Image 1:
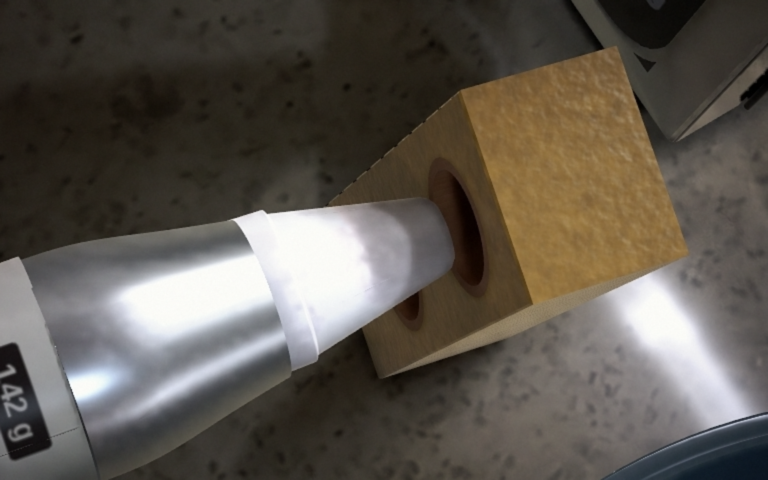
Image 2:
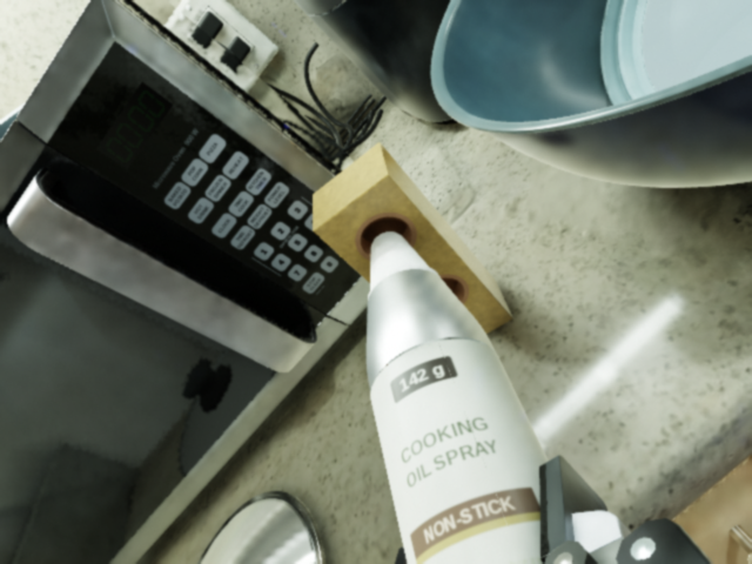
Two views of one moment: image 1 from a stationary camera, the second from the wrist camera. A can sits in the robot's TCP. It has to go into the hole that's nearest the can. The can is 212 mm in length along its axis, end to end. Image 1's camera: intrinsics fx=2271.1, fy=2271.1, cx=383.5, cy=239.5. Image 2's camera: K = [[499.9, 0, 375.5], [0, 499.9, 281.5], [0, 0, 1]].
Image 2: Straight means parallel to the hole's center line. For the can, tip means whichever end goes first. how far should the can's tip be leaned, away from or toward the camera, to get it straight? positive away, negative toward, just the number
+4°

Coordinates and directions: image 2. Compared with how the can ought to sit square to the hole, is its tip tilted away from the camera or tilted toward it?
Toward it

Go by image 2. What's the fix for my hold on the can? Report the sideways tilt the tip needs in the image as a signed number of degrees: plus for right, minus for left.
4°

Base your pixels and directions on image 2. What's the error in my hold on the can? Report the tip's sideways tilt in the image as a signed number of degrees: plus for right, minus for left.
-4°
